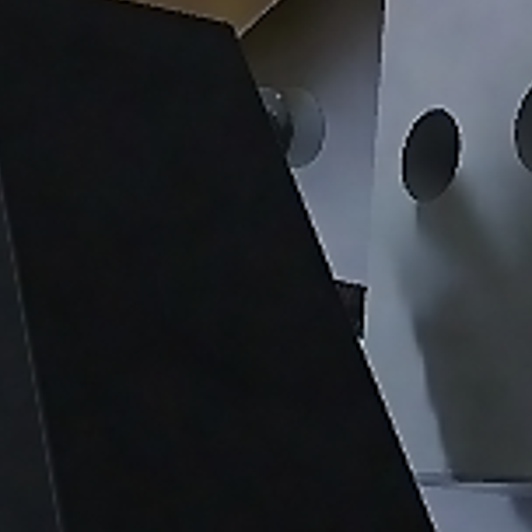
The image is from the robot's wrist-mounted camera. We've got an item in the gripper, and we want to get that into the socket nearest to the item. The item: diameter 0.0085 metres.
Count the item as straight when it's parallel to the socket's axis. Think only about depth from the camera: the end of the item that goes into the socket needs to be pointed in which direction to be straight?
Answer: Toward the camera
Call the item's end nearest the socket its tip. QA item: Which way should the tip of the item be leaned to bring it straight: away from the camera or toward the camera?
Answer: The tip should be leaned 15° toward the camera.
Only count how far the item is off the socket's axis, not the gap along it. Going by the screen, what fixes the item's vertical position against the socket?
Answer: Bring it higher
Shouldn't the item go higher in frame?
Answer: Yes
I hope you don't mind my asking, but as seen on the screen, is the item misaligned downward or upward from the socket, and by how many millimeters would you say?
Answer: Downward, 1 mm
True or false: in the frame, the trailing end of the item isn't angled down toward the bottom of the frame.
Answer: False
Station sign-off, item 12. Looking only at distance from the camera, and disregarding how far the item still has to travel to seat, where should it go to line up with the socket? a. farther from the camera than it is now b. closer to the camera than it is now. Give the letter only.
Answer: b
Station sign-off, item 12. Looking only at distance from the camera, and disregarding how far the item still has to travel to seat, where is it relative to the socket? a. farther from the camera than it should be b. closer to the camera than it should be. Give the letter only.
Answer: a
